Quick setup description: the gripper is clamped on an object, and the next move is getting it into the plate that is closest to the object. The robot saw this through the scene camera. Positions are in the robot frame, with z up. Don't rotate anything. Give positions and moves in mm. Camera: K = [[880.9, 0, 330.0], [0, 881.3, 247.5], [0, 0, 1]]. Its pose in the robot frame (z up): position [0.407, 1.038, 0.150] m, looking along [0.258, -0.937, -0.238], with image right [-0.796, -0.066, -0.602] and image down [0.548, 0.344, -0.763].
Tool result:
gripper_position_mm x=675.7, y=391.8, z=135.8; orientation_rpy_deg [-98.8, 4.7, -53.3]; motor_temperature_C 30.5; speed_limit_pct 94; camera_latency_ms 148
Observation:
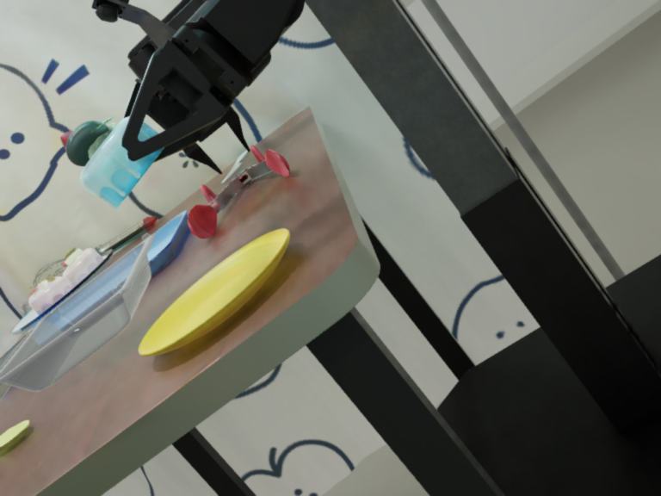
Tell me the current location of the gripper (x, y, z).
x=675.7, y=391.8, z=135.8
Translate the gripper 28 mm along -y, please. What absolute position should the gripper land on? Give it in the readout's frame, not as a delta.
x=675.7, y=363.8, z=135.8
